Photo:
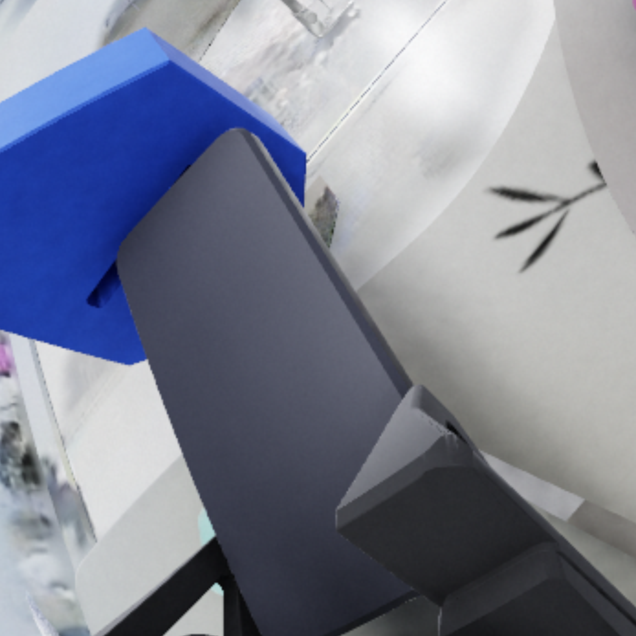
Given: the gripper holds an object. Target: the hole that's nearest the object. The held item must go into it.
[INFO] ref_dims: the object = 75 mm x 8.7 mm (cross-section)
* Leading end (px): (175, 190)
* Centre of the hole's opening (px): (142, 239)
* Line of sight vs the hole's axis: 40 degrees
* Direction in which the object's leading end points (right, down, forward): [-0.43, -0.71, 0.55]
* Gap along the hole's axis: 4 mm
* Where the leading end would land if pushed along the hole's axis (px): (173, 185)
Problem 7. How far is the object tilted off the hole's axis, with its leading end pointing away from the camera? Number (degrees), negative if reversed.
-7
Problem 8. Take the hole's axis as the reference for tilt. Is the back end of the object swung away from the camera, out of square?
Yes
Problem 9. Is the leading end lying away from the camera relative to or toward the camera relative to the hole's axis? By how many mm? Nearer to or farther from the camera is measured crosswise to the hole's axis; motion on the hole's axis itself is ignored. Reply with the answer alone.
18 mm toward
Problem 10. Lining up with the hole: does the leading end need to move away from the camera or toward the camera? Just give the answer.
Away
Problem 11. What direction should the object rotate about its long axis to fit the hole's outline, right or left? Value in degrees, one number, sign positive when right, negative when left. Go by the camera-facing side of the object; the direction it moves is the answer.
-1
